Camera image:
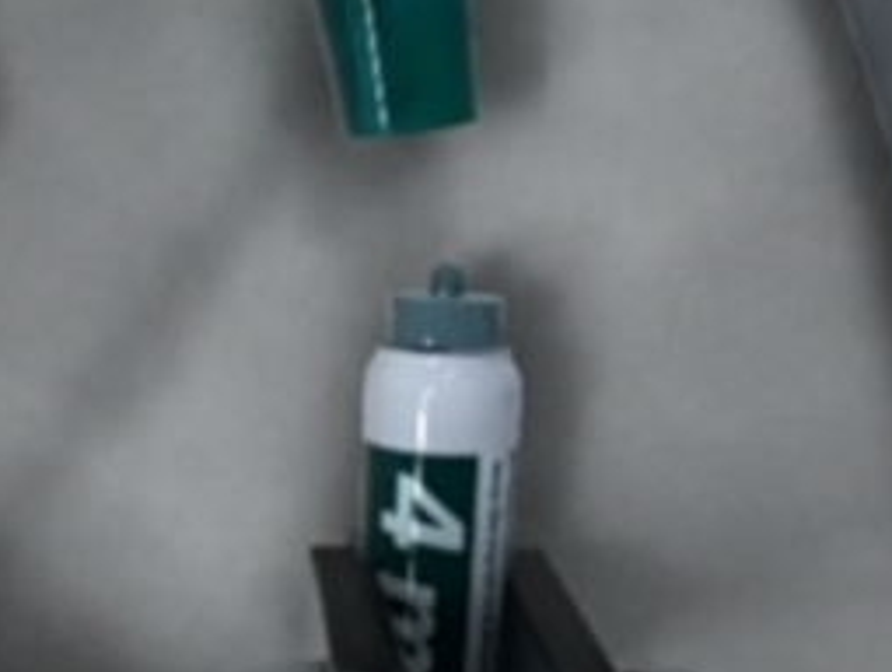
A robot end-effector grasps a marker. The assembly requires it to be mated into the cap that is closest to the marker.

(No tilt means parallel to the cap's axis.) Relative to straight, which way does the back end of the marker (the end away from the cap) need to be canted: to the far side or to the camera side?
Far side
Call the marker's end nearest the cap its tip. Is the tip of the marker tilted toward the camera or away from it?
away
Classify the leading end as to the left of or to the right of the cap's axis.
right
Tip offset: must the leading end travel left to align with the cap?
yes
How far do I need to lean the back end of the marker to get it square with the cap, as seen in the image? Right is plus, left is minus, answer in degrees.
9.1°
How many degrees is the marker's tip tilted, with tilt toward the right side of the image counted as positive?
9.1°
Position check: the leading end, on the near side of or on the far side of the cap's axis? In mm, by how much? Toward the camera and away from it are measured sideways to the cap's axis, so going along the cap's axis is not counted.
Can't tell exactly from this view: probably between 4 mm to the near side and 16 mm to the far side. A closer look or another angle would help.
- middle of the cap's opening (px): x=411, y=127
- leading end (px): x=447, y=262
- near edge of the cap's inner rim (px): x=411, y=133
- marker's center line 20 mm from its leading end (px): x=440, y=439
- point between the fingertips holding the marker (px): x=420, y=620
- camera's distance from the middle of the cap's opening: 15.9 cm
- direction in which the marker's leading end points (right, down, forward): [0.01, -0.96, -0.28]
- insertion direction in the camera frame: [-0.16, -0.92, -0.36]
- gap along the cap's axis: 15 mm
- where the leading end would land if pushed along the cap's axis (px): x=429, y=125
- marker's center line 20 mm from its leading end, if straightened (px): x=467, y=434
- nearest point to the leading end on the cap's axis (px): x=429, y=265
